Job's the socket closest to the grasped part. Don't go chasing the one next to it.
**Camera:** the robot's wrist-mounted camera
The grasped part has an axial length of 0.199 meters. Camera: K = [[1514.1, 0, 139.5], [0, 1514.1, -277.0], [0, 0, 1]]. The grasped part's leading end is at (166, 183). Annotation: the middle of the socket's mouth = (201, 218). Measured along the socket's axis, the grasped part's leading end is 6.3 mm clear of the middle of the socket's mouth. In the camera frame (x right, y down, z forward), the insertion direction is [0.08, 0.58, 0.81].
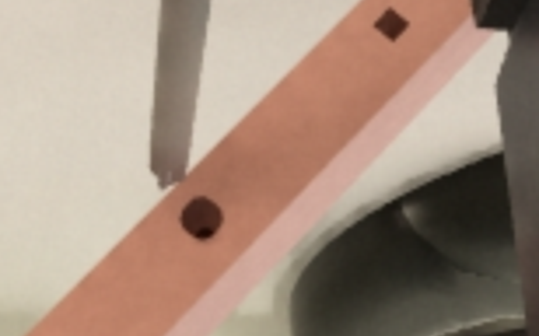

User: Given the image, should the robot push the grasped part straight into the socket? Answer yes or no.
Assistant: No. Tilt the grasped part's back end 6° left and 3° away from the camera, pivoting on its leading end. Move the grasped part 4.3 mm right and 4.2 mm toward the camera. Then guide it straight in.
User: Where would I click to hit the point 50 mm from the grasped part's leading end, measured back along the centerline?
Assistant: (180, 57)
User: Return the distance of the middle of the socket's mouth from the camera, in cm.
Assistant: 24.3 cm
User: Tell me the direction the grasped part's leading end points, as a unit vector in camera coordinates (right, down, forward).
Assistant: [-0.02, 0.56, 0.83]
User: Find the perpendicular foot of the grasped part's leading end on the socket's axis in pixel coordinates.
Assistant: (199, 204)
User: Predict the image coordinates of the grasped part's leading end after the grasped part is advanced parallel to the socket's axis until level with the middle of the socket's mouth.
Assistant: (169, 196)
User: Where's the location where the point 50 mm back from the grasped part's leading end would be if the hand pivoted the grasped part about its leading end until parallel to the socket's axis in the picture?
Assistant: (137, 46)
